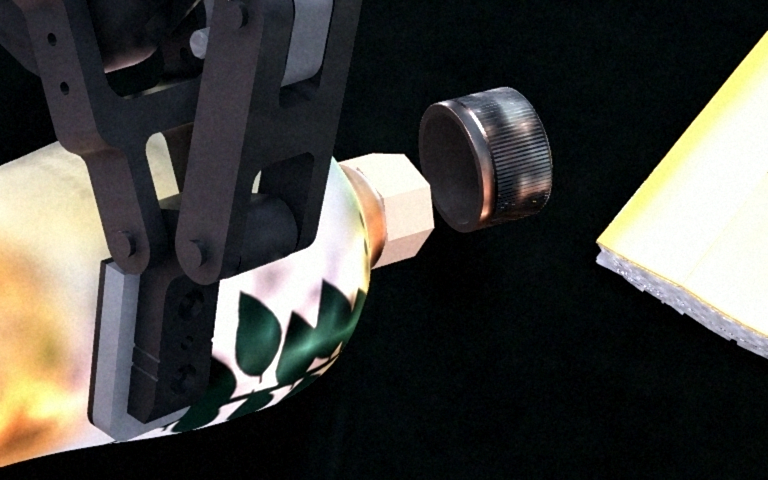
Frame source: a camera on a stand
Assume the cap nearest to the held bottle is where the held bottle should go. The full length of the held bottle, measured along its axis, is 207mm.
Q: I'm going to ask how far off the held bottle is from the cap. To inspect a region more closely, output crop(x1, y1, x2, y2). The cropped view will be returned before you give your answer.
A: crop(280, 70, 630, 420)
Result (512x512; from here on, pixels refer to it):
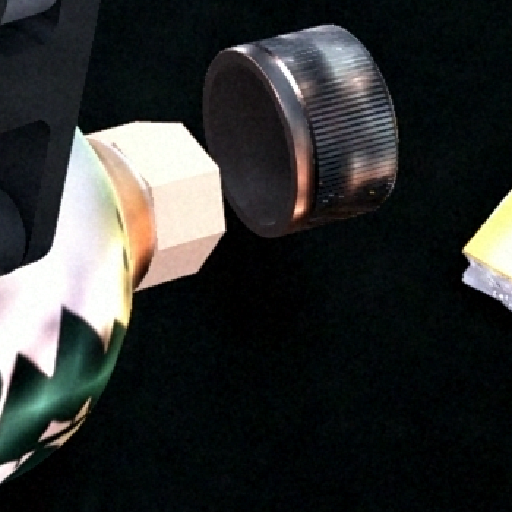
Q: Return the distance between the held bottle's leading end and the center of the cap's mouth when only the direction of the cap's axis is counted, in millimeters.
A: 19 mm
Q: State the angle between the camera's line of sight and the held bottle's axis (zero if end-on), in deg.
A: 45°
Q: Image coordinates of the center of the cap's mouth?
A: (250, 143)
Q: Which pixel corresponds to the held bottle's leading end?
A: (167, 196)
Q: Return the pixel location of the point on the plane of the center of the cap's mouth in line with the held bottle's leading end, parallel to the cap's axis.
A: (274, 167)
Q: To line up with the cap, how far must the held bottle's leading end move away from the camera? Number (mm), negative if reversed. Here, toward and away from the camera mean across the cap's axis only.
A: 6
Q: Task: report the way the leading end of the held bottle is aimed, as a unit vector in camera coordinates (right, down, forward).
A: [0.68, -0.21, 0.71]
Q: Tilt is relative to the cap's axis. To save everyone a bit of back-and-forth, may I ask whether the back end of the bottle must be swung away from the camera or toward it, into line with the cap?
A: Away
